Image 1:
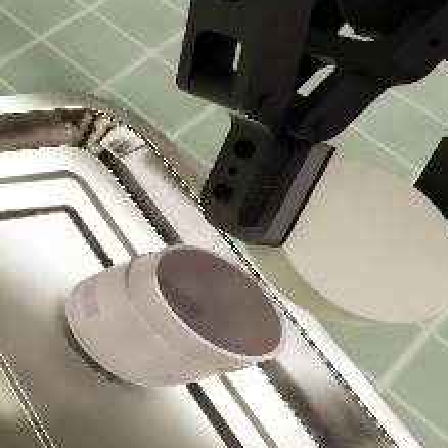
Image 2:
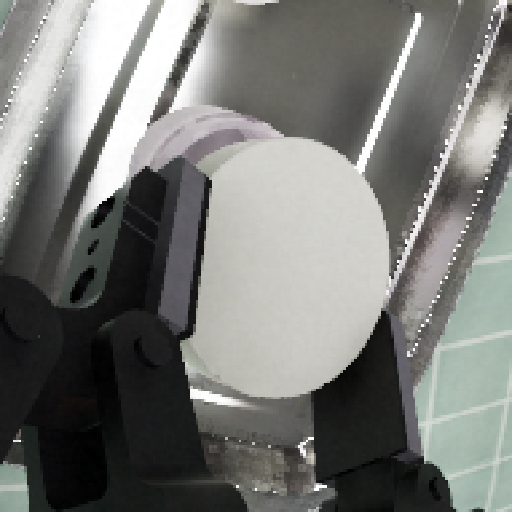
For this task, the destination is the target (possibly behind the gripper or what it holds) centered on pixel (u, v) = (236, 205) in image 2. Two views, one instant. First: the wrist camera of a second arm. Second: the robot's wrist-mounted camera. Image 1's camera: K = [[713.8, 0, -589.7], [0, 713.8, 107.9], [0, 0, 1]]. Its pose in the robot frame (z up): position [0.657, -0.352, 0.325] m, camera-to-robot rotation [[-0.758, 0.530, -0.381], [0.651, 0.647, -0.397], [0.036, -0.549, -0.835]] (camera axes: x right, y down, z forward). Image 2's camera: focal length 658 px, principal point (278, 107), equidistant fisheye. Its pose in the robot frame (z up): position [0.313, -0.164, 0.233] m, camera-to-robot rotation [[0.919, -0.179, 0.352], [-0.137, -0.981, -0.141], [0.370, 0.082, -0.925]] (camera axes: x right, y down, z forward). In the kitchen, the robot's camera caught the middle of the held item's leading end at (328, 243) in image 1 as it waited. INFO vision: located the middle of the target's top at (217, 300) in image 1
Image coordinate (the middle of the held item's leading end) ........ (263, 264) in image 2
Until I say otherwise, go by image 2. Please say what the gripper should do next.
Tilt the held item's tail end 14° left and 10° down in the image, pivoting on its leading end. Shift the held item 6.9 mm right and 3.7 mm up in the image. Then guide it straight on.
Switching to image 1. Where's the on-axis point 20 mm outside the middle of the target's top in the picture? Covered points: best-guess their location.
(272, 281)
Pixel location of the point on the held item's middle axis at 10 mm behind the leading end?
(363, 240)
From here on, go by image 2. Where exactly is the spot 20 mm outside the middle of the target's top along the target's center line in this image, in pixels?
(262, 223)
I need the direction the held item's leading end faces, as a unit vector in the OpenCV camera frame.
[-0.58, 0.11, 0.81]
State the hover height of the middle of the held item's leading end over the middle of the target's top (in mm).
38.8 mm
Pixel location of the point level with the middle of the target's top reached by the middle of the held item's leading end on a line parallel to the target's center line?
(211, 220)
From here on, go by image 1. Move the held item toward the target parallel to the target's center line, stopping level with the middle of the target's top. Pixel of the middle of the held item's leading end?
(216, 282)
